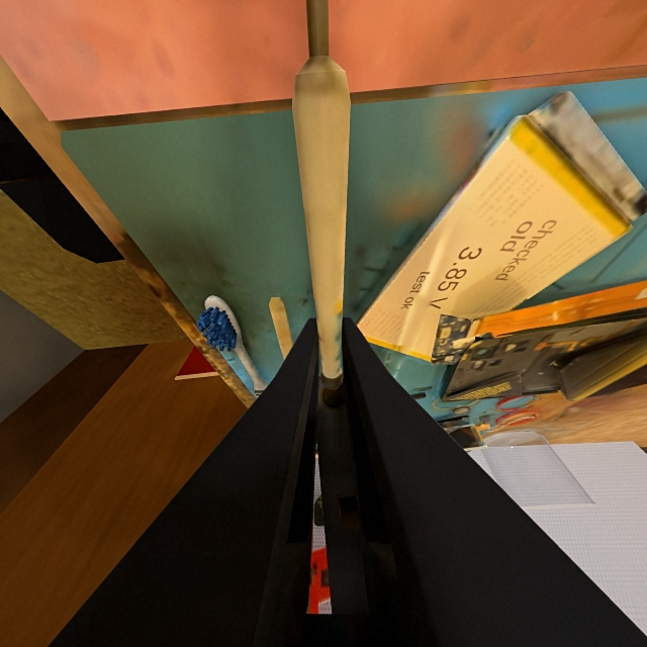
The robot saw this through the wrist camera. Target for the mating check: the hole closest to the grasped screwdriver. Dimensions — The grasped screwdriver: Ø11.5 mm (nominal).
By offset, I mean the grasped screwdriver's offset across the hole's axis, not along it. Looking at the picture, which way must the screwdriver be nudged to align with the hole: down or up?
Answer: Down
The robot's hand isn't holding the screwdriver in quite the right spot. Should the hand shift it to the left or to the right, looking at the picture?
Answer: It should shift it to the right.
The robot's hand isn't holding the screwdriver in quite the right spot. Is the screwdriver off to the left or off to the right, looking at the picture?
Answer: It's off to the left.
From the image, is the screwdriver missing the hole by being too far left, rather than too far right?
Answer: Yes
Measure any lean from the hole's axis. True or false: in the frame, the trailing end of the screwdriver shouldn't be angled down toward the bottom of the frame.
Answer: False
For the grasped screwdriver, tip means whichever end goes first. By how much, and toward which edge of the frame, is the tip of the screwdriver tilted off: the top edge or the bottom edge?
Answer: 6.2° toward the bottom edge
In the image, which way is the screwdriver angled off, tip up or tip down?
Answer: Tip down
